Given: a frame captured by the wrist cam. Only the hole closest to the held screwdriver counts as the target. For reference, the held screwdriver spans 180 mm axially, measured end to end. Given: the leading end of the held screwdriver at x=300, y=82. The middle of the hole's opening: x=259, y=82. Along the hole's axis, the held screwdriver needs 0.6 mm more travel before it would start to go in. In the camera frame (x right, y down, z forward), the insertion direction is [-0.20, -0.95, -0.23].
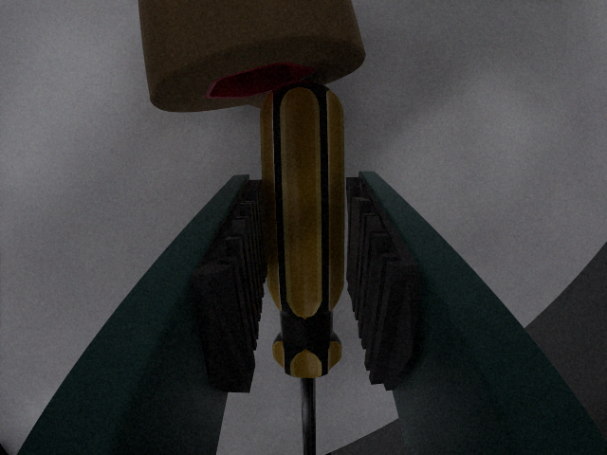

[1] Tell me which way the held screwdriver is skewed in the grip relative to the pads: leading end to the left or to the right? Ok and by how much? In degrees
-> Right, 0.3 deg
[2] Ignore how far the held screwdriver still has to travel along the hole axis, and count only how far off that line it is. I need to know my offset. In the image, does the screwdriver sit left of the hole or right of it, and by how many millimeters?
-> Right of it, 9.8 mm
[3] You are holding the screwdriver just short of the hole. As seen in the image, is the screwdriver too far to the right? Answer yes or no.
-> Yes
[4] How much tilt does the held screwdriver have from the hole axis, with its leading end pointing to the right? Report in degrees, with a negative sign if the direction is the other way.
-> 10.3
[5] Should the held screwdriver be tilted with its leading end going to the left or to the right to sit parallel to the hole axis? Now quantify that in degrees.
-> Left, 10.3 deg
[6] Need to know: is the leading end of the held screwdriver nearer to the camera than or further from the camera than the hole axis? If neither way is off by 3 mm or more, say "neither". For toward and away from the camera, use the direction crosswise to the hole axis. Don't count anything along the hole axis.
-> Further
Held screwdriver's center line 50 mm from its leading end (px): x=305, y=274
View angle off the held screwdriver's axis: 76.1 deg
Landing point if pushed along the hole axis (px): x=300, y=80
